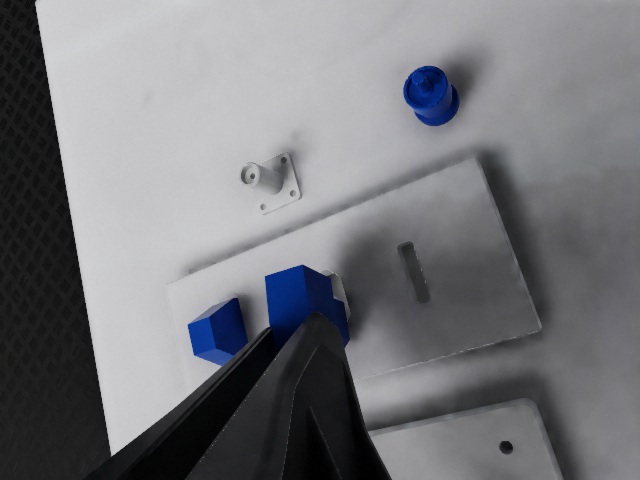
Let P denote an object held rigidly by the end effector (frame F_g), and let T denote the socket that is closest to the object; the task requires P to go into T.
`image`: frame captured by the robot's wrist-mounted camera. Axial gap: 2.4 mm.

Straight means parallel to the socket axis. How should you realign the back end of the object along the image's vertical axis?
Tilt it down

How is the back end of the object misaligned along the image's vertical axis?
Tilted up

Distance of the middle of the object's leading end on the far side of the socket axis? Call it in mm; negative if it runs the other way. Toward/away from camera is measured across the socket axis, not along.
-1.6

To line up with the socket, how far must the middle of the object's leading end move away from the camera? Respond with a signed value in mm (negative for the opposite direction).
1.6
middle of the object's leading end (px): (334, 324)
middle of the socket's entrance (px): (330, 300)
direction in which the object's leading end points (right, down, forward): [0.46, 0.28, 0.84]
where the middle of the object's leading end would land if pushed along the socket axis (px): (337, 323)
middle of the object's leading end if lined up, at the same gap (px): (327, 300)
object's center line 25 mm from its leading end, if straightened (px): (293, 329)
